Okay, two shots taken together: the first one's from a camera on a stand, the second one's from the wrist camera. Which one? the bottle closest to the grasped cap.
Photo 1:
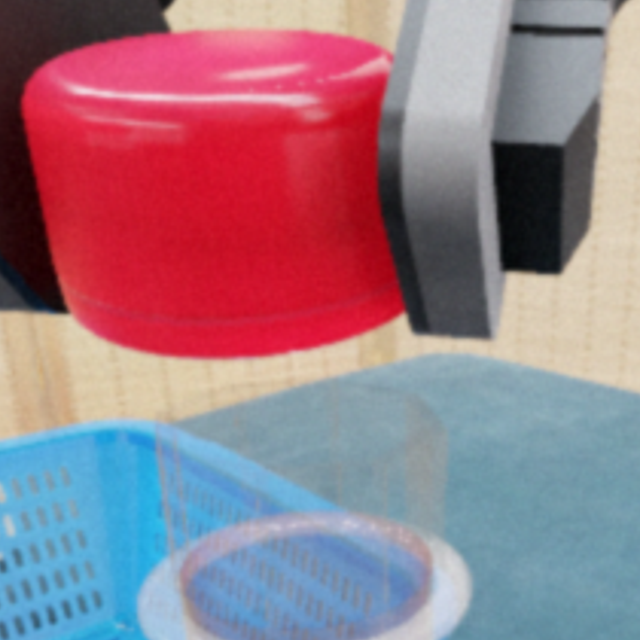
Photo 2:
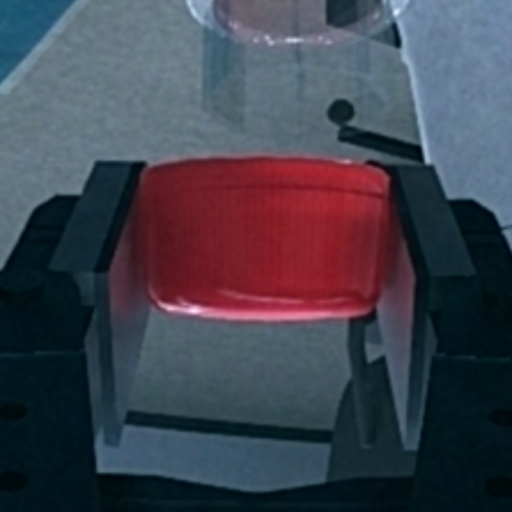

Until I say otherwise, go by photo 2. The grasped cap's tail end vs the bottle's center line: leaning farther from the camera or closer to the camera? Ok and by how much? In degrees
farther, 13°
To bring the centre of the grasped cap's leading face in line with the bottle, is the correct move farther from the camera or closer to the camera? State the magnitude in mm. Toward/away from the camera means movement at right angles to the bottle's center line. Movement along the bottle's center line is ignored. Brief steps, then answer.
Photo 2: leading end at [264, 175], bottle at [299, 106]
Photo 1: leading end at [258, 277], bottle at [301, 419]
Let g be the gap along the axis, d the offset away from photo 2's camera, and s the offset to the right in photo 2
s ≈ -4.6 mm
In photo 2 it looks 8.8 mm out along the axis: 0.91 g + 0.42 d + 0.01 s = 8.8
In photo 1 it looks 12.8 mm out along the axis: 0.94 g - 0.31 d - 0.1 s = 12.8
Solving: g = 11.7 mm, d = -4.3 mm
Final answer: farther, 4.3 mm
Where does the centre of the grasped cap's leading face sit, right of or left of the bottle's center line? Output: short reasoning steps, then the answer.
Leading end at [264, 175], bottle at [299, 106]
Gap along the axis ≈ 11.6 mm
Pushed straight on, it lands at [265, 93]
Its miss has a component of 34.2 px left
Scale that way ≈ 7.5 px/mm
Offset = 34.2 / 7.5 = 4.6 mm
Final answer: left
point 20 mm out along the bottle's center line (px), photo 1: [287, 184]
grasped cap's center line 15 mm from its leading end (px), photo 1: [227, 96]
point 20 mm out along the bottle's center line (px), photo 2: [300, 247]
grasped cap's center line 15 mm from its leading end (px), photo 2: [263, 292]
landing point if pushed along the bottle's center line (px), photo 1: [268, 402]
